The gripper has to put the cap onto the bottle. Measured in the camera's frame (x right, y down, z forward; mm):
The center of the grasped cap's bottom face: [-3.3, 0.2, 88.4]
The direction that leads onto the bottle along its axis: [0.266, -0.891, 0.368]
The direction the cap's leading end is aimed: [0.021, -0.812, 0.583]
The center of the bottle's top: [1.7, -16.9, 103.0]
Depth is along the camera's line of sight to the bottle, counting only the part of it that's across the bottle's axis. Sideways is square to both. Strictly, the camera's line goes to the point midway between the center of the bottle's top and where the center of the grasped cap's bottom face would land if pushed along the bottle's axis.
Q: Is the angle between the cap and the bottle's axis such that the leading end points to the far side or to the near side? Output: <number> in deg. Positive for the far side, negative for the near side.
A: 15
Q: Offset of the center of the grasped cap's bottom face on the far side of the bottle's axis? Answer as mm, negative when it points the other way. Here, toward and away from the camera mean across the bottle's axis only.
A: -7
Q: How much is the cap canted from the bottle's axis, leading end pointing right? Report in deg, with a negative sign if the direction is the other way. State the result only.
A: -12
